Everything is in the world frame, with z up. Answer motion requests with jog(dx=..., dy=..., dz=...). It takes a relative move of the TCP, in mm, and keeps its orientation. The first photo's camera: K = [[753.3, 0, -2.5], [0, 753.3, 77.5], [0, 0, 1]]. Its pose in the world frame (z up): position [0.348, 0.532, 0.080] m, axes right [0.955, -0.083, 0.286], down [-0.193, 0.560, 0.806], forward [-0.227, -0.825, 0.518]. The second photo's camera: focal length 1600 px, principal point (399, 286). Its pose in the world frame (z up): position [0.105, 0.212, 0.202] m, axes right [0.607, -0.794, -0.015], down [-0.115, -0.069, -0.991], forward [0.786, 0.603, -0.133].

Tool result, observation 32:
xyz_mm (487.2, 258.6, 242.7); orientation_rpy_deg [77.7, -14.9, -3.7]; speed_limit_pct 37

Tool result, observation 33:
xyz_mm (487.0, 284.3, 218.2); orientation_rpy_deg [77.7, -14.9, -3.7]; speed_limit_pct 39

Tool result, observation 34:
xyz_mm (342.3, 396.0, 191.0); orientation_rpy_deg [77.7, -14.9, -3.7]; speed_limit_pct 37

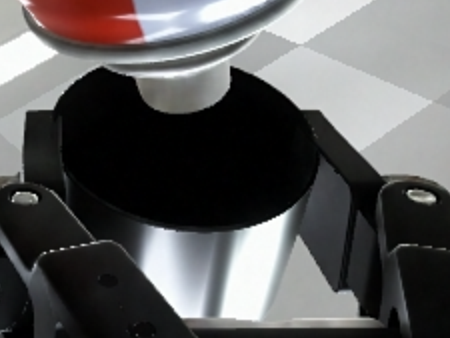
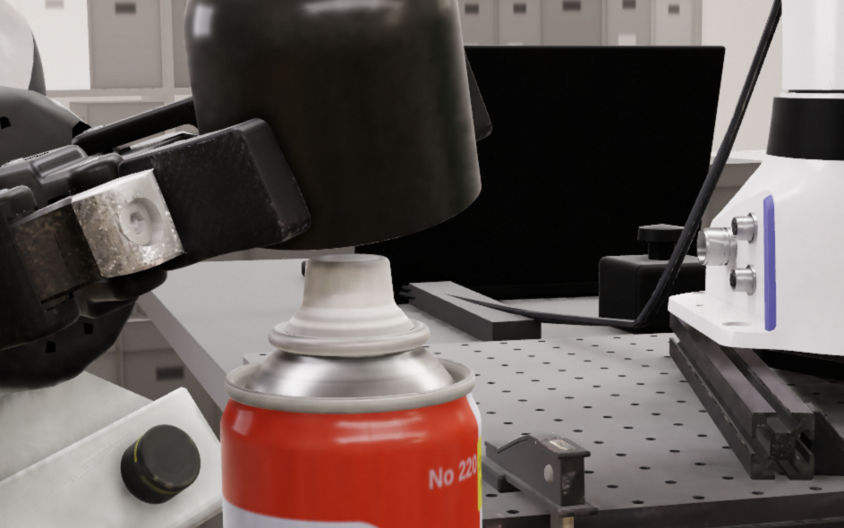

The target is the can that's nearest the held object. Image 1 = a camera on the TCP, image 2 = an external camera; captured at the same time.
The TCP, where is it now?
(342.3, 396.0, 191.0)
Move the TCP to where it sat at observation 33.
jog(dx=144.7, dy=-111.7, dz=27.2)
